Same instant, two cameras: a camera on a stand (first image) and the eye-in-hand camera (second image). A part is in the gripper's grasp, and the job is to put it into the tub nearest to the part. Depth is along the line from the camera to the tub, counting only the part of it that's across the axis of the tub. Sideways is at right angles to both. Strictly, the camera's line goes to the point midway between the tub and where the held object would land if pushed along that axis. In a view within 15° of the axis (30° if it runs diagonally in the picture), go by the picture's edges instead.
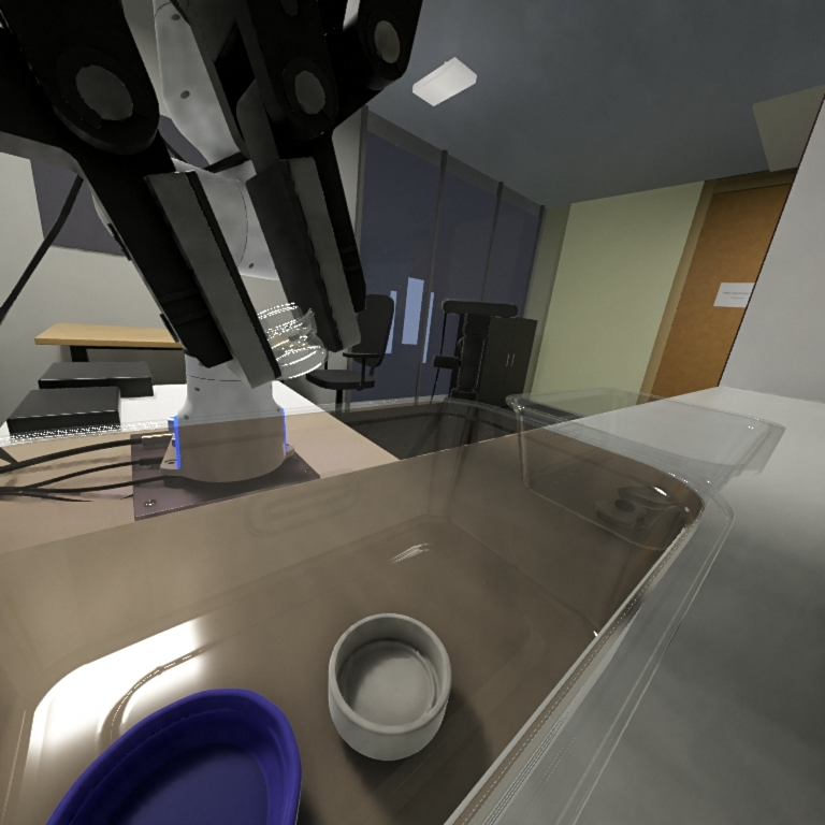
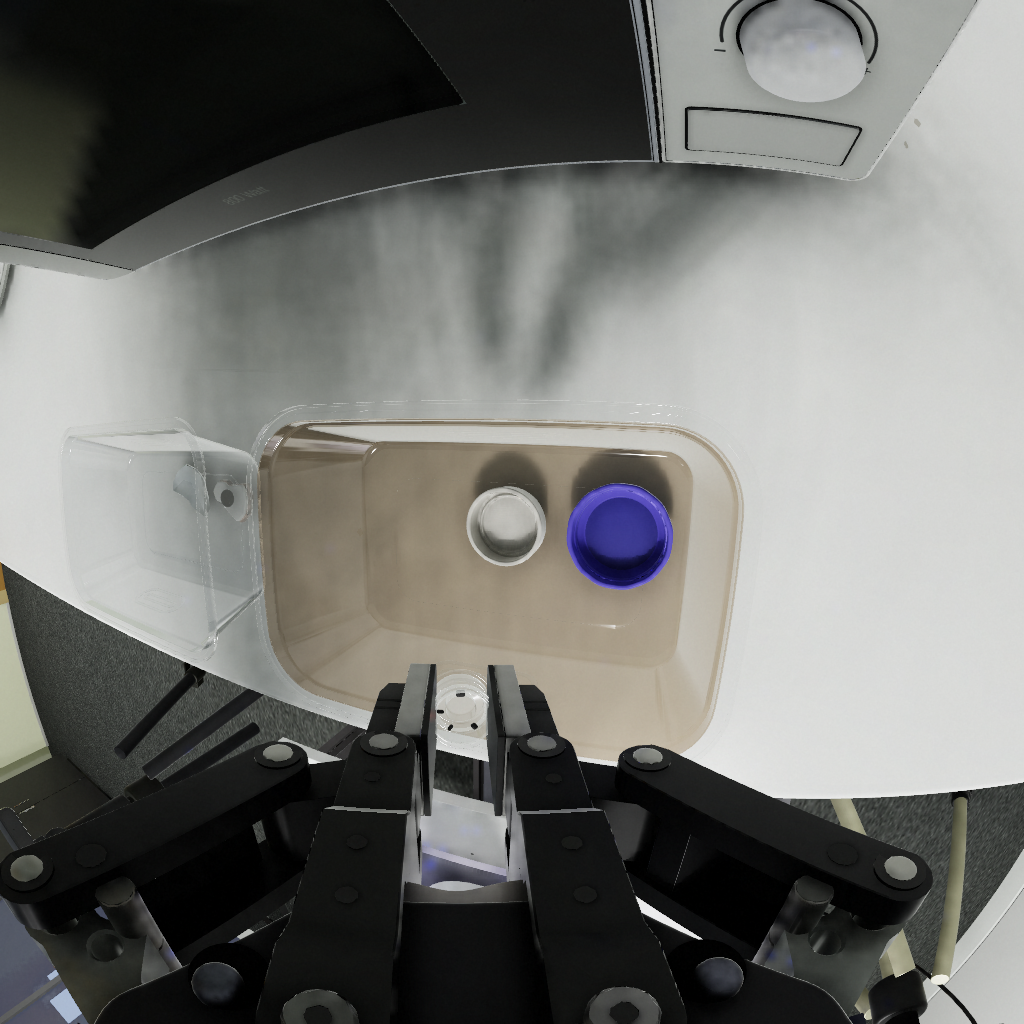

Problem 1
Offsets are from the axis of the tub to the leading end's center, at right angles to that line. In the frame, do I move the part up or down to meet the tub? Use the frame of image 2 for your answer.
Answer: up
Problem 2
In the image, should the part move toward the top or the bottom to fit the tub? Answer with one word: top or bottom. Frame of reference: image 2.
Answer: top
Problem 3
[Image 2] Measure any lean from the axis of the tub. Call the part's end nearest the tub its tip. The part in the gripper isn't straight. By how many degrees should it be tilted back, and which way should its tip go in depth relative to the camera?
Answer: 21°, tip toward the camera
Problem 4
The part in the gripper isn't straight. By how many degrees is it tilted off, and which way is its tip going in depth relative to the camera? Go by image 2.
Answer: 21°, tip away from the camera
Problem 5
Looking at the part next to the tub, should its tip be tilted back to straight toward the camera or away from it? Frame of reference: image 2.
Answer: Its tip should be tilted back toward the camera.
